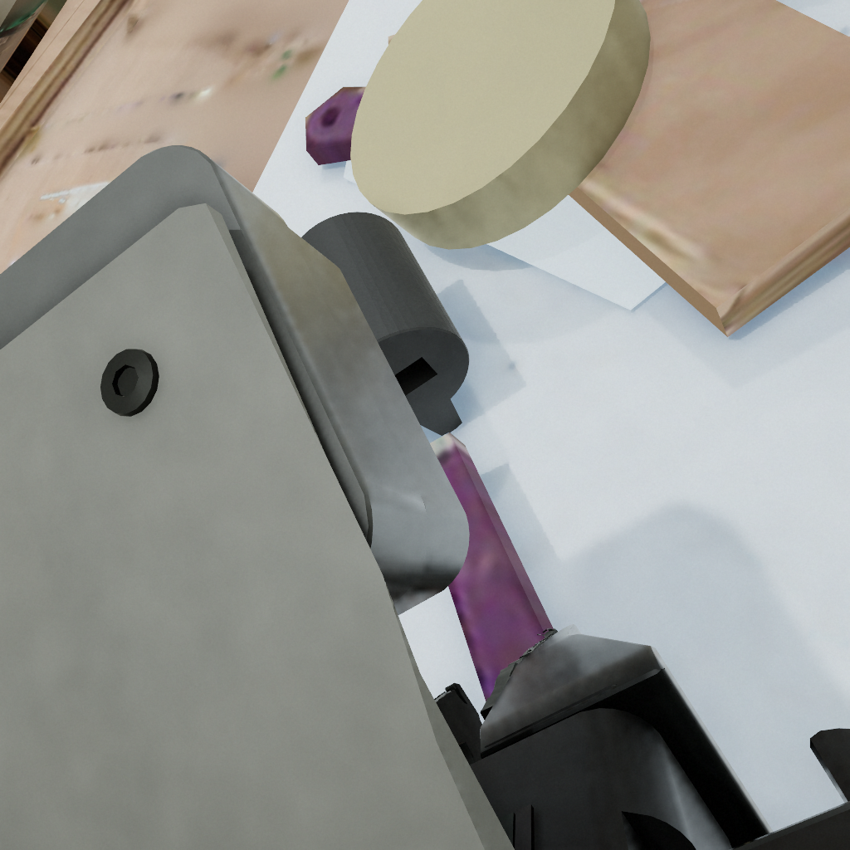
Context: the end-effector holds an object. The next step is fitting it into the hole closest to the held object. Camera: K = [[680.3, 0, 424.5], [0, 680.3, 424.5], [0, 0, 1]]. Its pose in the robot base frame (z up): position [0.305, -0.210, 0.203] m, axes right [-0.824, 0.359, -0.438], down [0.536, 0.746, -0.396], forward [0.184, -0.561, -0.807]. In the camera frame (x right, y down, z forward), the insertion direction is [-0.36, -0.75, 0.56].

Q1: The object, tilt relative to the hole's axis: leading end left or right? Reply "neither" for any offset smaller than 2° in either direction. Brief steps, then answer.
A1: Leading end at (435, 449)
50 mm back along its center line: (504, 623)
If it were straight, that would be at (516, 618)
The difference has a component of 12.7 px left
At about 4.43 px/mm, that's 12.7 / 4.43 = 2.9 mm
Its rear end leans asin(2.9 / 50) = 3° that way, so its leading end points right
Answer: Right

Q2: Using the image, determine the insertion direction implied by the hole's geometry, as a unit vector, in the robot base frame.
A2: [0.00, -1.00, 0.00]

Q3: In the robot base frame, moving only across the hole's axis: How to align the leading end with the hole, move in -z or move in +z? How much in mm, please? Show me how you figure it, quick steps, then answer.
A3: Move right ≈ 0.1 mm, along [-0.97, 0.00, -0.22]
Move away from the camera ≈ -9.3 mm, along [0.22, 0.00, -0.97]
z: 0.1 × -0.22 + -9.3 × -0.97 = 9.0 mm
Answer: 9.0 mm +z

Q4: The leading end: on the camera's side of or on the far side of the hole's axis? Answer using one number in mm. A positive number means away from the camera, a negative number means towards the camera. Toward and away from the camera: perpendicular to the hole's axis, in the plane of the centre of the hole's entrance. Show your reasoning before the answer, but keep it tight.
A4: Leading end at (435, 449), hole at (403, 383)
Gap along the axis ≈ 17.6 mm
Pushed straight in, it lands at (412, 401)
Its miss has a component of 20.3 px away from the camera
Scale that way ≈ 2.19 px/mm
Offset = 20.3 / 2.19 = 9.3 mm
Answer: 9.3

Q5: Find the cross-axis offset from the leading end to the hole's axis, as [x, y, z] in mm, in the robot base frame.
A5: [-2.2, 0.0, 9.0]

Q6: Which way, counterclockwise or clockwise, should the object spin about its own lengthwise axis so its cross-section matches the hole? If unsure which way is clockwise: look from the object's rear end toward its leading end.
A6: Clockwise

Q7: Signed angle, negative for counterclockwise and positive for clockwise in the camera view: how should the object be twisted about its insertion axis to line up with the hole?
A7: 3°

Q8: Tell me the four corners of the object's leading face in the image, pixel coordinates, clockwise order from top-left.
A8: (405, 456), (448, 429), (464, 442), (422, 468)

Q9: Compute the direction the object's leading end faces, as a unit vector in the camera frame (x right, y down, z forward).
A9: [-0.30, -0.76, 0.57]

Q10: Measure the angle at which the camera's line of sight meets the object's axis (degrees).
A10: 57

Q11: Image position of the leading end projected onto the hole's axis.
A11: (427, 432)
